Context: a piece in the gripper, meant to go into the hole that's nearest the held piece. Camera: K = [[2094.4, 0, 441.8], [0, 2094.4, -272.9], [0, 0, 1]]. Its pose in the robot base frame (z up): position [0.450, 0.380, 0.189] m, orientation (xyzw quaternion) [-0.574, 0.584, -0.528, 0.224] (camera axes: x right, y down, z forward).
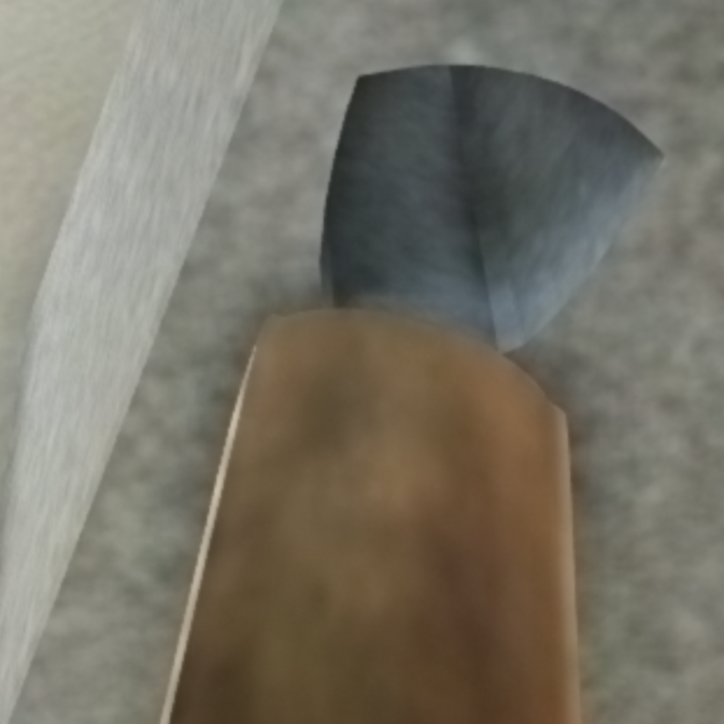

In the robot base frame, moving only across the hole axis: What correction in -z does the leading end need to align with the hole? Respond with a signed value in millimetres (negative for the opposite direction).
-4.1
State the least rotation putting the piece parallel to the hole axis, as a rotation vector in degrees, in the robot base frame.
[0, 2, 8]
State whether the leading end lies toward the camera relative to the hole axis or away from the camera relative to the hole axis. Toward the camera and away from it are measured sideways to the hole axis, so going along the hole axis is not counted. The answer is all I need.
Away
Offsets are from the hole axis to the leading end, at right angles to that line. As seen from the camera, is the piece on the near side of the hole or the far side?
far
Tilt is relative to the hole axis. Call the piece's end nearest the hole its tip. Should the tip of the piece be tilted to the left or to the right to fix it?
The tip should be tilted to the left.
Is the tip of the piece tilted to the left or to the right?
The tip is tilted to the right.
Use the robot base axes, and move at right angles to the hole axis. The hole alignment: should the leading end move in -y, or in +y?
-y
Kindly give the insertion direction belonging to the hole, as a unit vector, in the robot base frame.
[0.99, -0.16, 0.00]
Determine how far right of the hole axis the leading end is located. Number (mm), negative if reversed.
-5.4
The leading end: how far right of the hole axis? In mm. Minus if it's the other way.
-5.4
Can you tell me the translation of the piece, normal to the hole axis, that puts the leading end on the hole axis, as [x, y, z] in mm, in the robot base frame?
[-0.6, -3.9, 4.1]
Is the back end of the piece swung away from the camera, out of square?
No
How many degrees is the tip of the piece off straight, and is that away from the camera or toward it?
2°, away from the camera
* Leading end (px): x=376, y=444
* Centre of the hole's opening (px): x=473, y=208
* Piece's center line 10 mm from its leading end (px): x=355, y=638
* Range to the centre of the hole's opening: 9.7 cm
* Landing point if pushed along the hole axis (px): x=360, y=260
